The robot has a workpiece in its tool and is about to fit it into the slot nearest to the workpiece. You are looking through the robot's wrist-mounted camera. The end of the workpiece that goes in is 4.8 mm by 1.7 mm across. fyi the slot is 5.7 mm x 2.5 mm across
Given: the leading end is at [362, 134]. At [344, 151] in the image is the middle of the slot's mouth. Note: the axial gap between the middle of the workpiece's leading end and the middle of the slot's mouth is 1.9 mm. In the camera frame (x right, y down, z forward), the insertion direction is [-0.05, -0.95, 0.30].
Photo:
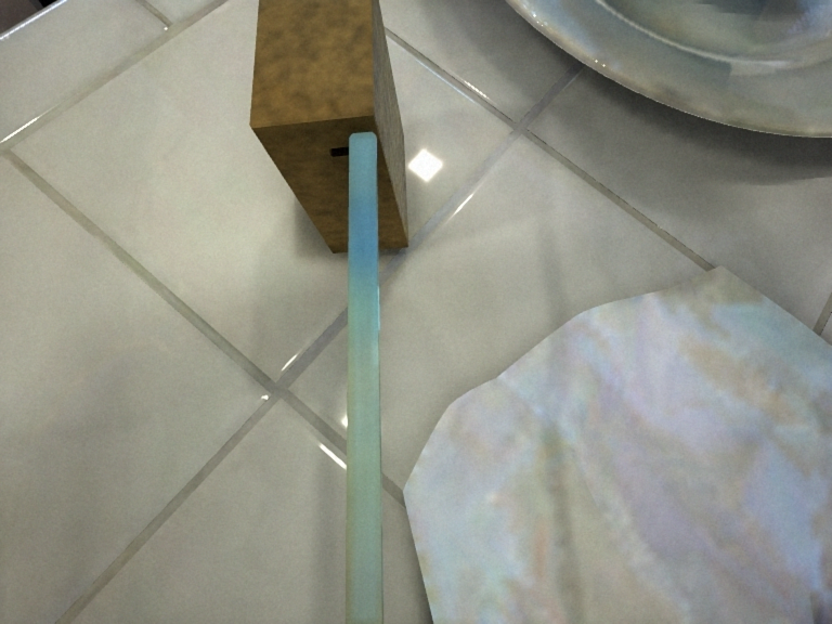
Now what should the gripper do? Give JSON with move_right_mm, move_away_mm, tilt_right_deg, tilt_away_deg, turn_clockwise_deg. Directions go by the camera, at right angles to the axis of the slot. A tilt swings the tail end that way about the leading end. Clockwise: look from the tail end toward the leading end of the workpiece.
{"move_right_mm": -3.4, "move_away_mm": 7.4, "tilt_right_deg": 1, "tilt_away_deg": 1, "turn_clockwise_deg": -1}
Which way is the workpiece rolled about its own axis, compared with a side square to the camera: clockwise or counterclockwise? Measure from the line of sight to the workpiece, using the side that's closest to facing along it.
counterclockwise
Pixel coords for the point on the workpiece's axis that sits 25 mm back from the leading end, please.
[363, 266]
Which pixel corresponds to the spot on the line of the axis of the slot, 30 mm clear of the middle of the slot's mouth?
[344, 300]
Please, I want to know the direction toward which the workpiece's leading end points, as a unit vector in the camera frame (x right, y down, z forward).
[-0.04, -0.95, 0.31]
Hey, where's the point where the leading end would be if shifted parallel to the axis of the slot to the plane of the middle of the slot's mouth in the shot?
[362, 125]
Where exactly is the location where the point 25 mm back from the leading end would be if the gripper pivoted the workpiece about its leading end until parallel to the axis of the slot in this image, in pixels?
[364, 266]
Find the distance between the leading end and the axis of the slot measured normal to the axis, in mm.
8.1
